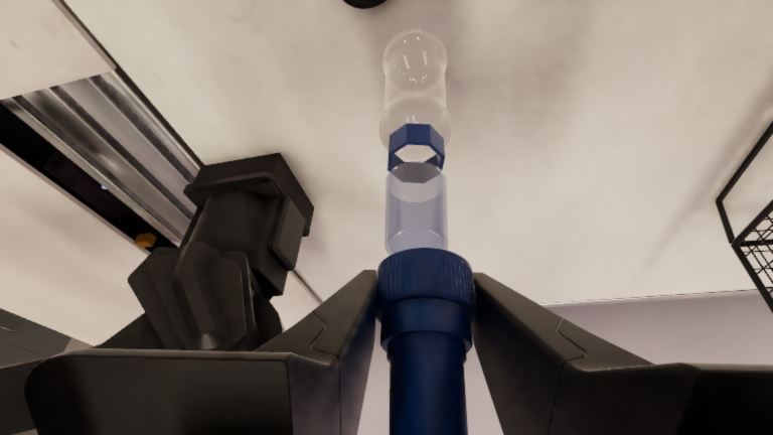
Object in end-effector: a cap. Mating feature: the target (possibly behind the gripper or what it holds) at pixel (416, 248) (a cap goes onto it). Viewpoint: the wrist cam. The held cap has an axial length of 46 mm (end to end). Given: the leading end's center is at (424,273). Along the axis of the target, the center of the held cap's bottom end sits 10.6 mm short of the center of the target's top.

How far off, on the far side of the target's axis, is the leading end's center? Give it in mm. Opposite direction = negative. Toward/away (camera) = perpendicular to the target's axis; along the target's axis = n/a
-2

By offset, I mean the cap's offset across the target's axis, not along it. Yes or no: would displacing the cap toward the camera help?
No
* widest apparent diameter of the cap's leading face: 95 px
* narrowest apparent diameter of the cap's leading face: 48 px
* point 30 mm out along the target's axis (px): (417,341)
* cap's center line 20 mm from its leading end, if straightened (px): (425,340)
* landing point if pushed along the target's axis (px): (423,243)
